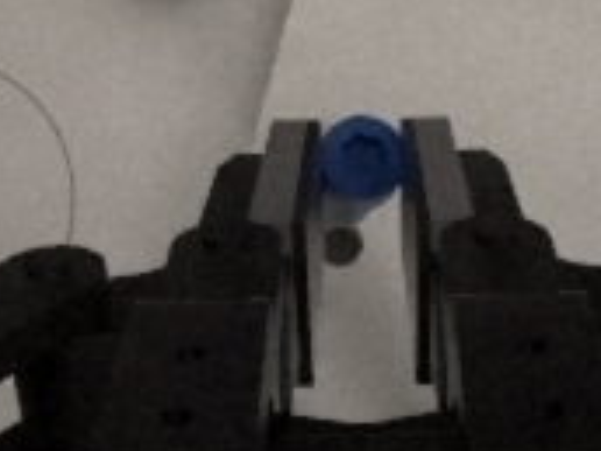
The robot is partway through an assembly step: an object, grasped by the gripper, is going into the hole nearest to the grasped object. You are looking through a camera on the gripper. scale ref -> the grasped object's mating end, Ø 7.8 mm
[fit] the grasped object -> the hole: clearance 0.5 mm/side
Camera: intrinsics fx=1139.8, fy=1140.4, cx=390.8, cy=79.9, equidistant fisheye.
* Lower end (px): (348, 201)
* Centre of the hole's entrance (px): (338, 242)
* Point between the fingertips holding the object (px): (361, 202)
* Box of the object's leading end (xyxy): [324, 178, 372, 225]
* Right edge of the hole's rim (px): (362, 242)
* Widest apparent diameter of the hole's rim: 48 px
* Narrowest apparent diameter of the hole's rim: 47 px
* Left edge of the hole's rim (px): (314, 242)
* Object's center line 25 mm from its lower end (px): (361, 159)
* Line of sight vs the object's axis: 14°
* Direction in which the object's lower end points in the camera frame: [-0.11, 0.34, 0.93]
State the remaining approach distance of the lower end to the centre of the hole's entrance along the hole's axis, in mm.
Unclear from nearly end-on: probably 18 to 40 mm. A side view would help.
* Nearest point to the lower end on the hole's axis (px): (332, 224)
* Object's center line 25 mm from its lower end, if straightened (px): (343, 175)
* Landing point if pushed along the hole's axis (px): (352, 222)
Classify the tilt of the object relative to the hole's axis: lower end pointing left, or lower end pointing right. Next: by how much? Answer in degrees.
Left, 6°
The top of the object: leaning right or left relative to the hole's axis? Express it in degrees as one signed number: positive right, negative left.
6
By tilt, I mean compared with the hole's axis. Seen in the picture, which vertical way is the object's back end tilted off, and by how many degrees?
Up, 5°
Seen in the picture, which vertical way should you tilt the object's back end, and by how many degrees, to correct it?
Down, 5°
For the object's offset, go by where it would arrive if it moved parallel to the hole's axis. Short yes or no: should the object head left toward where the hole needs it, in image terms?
Yes
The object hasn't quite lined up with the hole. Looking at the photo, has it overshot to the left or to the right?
It has overshot to the right.
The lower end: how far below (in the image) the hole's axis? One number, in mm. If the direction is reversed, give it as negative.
-4
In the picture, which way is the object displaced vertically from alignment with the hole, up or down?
Up
